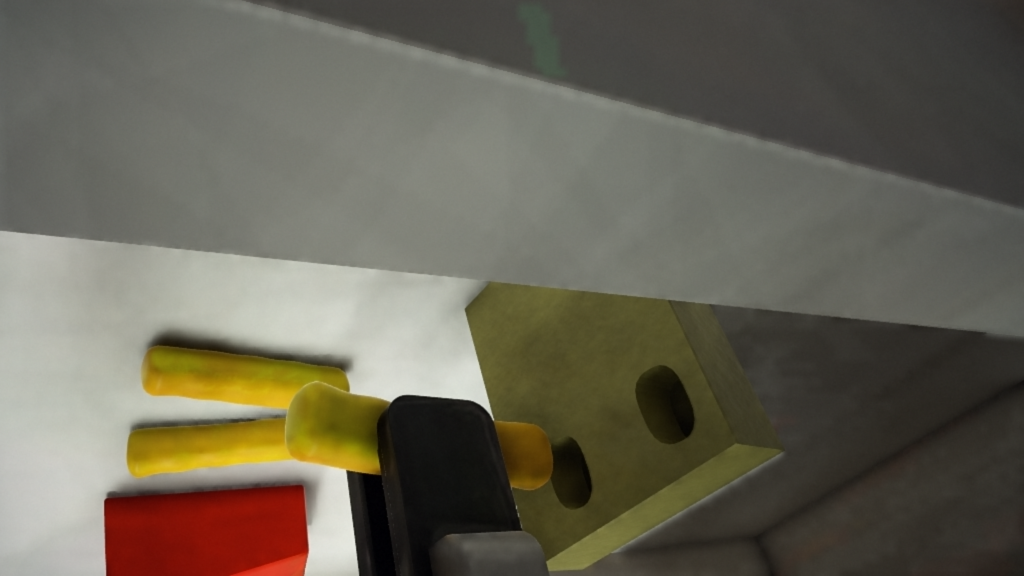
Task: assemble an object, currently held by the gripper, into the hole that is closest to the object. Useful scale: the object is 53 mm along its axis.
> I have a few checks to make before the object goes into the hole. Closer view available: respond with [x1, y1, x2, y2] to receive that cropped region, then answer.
[190, 166, 600, 576]
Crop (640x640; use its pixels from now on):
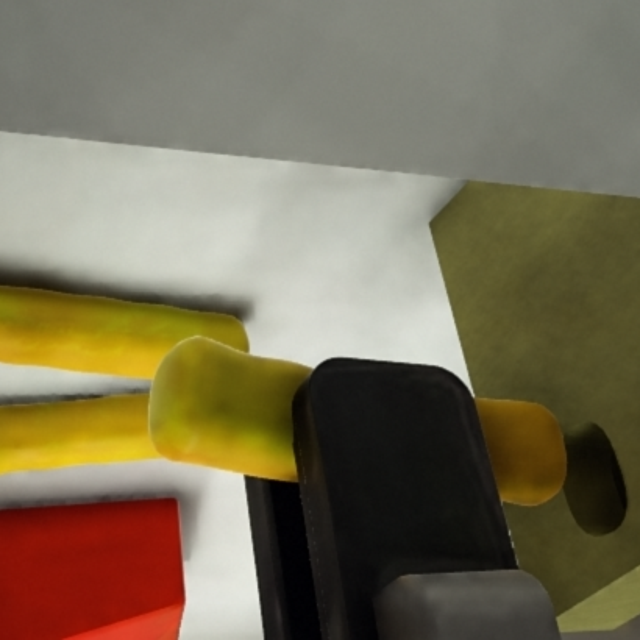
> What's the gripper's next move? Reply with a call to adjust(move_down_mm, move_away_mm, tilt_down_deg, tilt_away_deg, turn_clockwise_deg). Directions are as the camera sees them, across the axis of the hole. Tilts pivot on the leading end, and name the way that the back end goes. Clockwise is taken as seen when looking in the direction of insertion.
adjust(2.7, 3.5, 4, -6, 0)
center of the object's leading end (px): (551, 454)
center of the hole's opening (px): (590, 478)
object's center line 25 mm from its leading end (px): (388, 427)
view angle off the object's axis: 54°
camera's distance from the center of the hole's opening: 16.2 cm
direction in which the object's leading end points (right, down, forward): [0.82, 0.25, 0.51]
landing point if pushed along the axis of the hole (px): (609, 460)
